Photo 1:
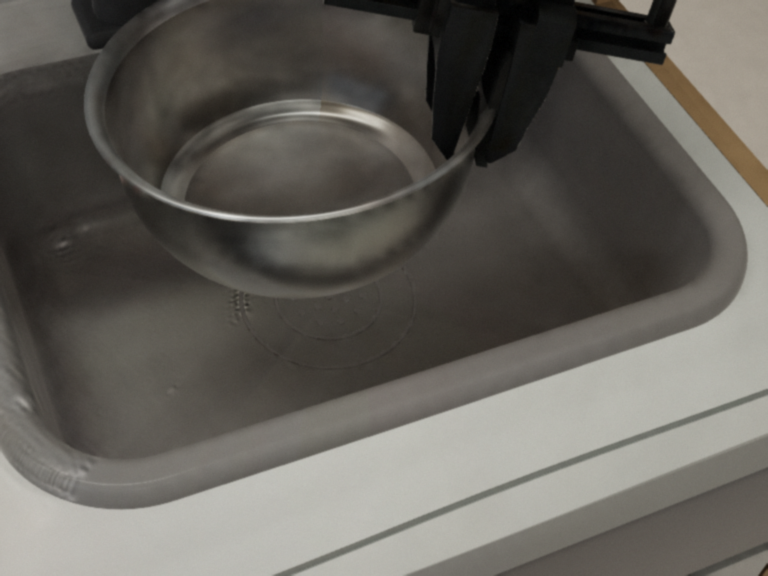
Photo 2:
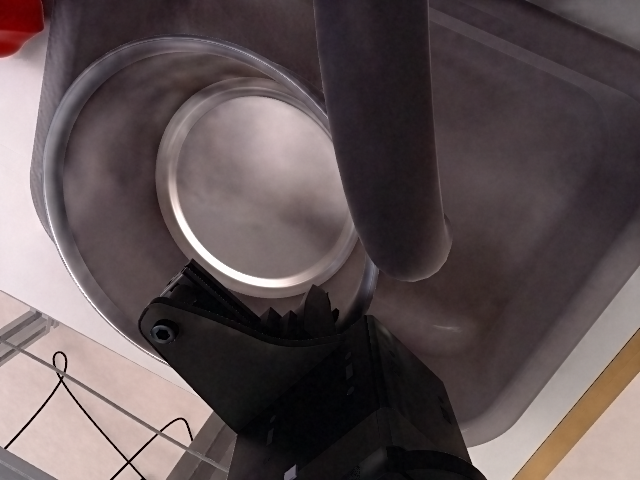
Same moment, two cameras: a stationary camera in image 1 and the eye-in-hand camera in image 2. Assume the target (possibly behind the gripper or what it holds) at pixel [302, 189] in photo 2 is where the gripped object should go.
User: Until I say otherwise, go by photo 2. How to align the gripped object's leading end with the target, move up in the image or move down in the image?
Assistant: Up

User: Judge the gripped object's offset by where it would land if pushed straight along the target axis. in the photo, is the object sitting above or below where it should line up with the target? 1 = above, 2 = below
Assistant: 2

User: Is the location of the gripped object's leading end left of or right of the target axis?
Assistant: Left

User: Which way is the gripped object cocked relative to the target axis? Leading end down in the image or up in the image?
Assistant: Down

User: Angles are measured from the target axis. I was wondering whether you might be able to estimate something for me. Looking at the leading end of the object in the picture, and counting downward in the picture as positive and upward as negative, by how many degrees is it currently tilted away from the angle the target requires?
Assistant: +3°
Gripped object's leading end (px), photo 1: (301, 200)
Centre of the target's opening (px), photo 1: (335, 180)
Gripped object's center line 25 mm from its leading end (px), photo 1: (297, 142)
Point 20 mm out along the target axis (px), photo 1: (337, 136)
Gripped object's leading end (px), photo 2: (259, 191)
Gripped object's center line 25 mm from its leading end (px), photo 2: (231, 207)
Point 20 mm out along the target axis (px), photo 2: (285, 204)
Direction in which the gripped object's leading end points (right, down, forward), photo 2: [0.30, -0.30, 0.90]
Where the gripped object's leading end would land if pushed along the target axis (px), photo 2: (262, 189)
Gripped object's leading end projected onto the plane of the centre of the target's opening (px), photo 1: (301, 208)

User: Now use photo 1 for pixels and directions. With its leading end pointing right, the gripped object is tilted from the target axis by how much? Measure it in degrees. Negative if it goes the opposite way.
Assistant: 3

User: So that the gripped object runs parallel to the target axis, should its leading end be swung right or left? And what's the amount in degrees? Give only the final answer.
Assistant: Left, 3 degrees

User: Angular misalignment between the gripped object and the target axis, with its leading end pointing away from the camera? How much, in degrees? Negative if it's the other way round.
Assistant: -1
